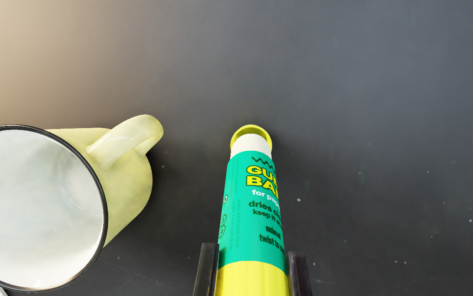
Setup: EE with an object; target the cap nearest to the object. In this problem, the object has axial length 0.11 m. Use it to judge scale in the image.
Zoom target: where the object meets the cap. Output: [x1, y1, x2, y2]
[130, 46, 380, 296]
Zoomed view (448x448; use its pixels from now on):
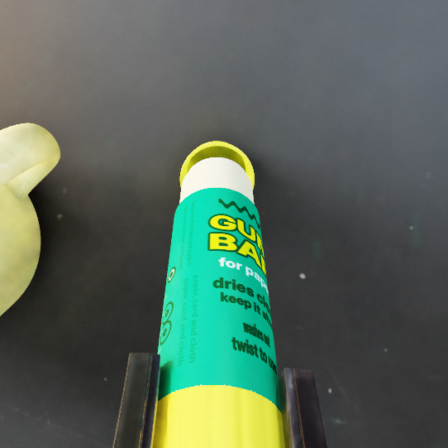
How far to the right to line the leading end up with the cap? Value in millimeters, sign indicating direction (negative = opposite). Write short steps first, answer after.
Leading end at (216, 183), cap at (217, 179)
Gap along the axis ≈ 9.8 mm
Pushed straight in, it lands at (216, 180)
Its miss has a component of 0.5 px to the left
Scale that way ≈ 2.44 px/mm
Offset = 0.5 / 2.44 = 0.2 mm
Final answer: 0.2
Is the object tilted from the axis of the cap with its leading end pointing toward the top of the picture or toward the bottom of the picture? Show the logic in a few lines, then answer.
Leading end at (216, 183)
50 mm back along its center line: (216, 278)
If it were straight, that would be at (218, 203)
The difference has a component of 79.0 px toward the bottom of the picture
At about 3.37 px/mm, that's 79.0 / 3.37 = 23.4 mm
Its back end leans asin(23.4 / 50) = 28° that way, so its leading end points toward the top of the picture
Final answer: Up
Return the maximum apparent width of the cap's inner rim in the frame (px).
67
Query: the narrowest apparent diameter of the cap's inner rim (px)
66
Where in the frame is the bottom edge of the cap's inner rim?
(216, 213)
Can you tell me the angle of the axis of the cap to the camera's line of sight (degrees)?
6
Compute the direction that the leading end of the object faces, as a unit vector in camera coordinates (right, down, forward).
[0.05, -0.57, 0.82]
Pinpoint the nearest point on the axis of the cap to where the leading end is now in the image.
(217, 182)
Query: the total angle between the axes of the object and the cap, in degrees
28
